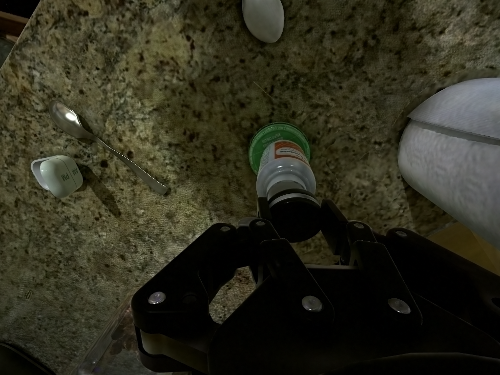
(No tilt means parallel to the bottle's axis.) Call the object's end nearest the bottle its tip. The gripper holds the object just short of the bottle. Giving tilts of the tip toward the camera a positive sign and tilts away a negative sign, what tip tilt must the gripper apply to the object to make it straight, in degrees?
-13.7°

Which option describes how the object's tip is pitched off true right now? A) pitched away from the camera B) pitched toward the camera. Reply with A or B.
B

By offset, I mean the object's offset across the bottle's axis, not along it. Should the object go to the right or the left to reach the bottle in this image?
The left

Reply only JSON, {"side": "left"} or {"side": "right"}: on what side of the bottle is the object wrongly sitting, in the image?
{"side": "right"}

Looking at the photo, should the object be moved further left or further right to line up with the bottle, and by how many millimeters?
Further left, 3 mm

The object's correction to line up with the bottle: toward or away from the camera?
Toward
